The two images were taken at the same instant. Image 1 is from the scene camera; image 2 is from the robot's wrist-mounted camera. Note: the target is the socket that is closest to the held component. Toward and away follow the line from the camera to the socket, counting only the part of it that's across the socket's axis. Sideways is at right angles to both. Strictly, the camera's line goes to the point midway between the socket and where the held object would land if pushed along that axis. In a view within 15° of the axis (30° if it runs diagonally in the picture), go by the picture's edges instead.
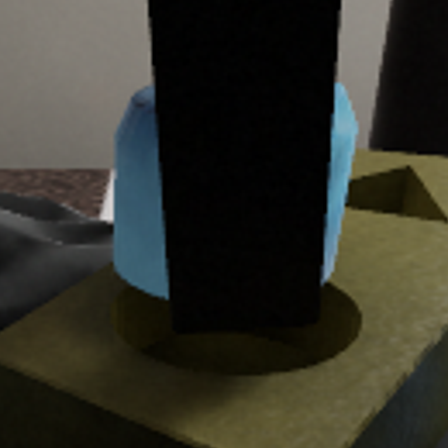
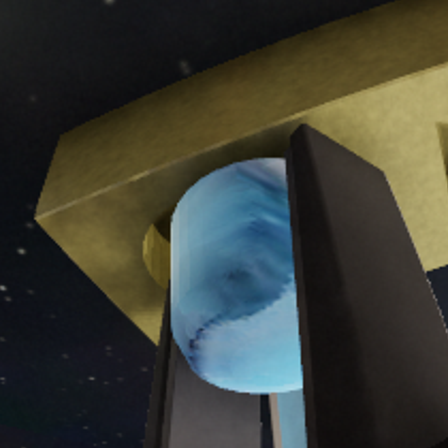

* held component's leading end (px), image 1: [217, 256]
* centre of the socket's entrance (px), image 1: [228, 310]
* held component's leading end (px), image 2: [262, 229]
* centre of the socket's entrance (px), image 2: [230, 254]
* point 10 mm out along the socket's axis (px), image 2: [232, 288]
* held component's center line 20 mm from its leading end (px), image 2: [272, 305]
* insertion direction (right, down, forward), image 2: [-0.07, -0.71, 0.70]
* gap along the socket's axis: 4 mm
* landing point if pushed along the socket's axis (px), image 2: [260, 216]
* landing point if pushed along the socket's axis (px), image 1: [216, 275]

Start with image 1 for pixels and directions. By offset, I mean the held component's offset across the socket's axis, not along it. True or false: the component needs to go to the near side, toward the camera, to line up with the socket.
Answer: True

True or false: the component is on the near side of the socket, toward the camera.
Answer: False

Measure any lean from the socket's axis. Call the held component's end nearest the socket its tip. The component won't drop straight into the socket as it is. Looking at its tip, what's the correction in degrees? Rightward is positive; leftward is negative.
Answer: +2°

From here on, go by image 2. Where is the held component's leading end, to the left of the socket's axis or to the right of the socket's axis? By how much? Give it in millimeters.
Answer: 8 mm right

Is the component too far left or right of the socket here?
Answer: right

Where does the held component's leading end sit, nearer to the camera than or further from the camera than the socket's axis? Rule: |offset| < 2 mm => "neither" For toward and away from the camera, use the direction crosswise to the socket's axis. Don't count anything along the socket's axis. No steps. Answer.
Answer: nearer
